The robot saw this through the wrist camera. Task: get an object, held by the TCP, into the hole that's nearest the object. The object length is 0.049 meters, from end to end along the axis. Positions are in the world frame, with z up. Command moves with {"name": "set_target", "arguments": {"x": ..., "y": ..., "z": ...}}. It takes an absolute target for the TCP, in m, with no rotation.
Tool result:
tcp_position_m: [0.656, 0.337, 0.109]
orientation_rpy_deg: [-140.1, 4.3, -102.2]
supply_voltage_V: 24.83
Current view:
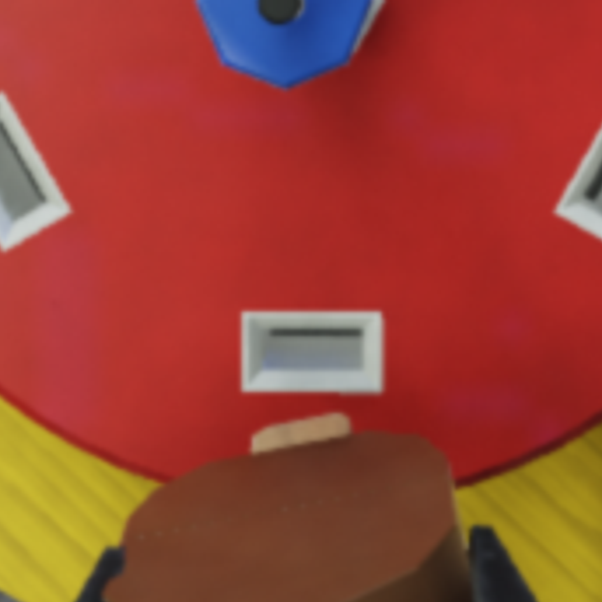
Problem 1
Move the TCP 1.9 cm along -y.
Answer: {"name": "set_target", "arguments": {"x": 0.656, "y": 0.318, "z": 0.109}}
